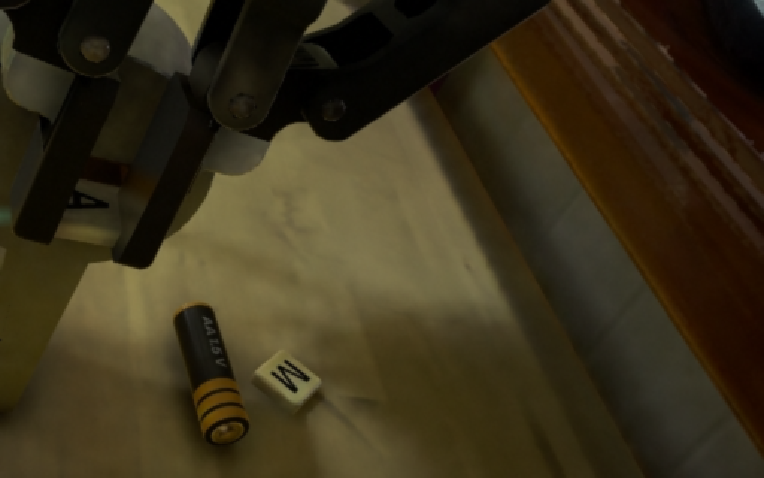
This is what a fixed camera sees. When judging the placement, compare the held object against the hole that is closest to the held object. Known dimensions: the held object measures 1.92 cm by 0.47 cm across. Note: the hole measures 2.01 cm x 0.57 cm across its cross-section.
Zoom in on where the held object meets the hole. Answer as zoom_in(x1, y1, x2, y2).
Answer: zoom_in(0, 110, 190, 300)
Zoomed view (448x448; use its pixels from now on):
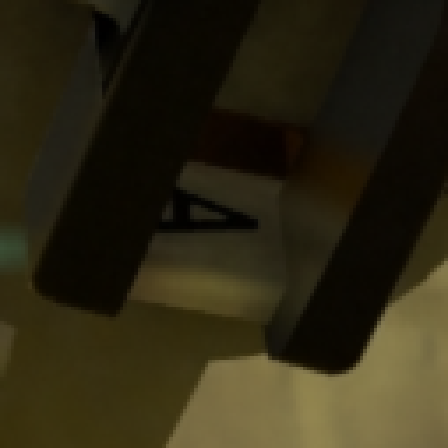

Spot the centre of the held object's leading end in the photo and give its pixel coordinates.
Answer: x=190, y=177

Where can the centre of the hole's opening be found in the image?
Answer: x=194, y=133

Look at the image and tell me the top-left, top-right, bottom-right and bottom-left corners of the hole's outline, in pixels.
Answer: x=95, y=85, x=307, y=133, x=288, y=177, x=79, y=132

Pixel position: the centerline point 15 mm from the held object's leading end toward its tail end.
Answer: x=197, y=264

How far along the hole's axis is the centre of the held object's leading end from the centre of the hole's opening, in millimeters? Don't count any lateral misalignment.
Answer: 3 mm

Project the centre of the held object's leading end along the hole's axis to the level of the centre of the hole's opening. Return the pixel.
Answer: x=189, y=158

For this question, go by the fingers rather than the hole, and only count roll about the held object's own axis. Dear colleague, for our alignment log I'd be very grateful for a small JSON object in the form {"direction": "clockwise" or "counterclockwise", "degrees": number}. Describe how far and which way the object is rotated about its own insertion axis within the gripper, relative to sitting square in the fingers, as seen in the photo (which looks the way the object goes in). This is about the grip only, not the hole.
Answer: {"direction": "counterclockwise", "degrees": 6.2}

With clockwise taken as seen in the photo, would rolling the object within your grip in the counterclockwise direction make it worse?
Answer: Yes

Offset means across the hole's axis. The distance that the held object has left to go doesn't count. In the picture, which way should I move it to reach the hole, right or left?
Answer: right

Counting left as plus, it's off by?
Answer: 1 mm

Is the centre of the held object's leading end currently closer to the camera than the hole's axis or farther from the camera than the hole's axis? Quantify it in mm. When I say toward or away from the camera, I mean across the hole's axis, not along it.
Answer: farther, 3 mm

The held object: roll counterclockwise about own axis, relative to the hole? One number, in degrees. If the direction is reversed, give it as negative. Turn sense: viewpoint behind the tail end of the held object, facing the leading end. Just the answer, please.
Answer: 1.1

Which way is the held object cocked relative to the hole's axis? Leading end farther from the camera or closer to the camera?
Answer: farther

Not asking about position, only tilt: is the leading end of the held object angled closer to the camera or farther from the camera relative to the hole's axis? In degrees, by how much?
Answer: farther, 6.1 deg
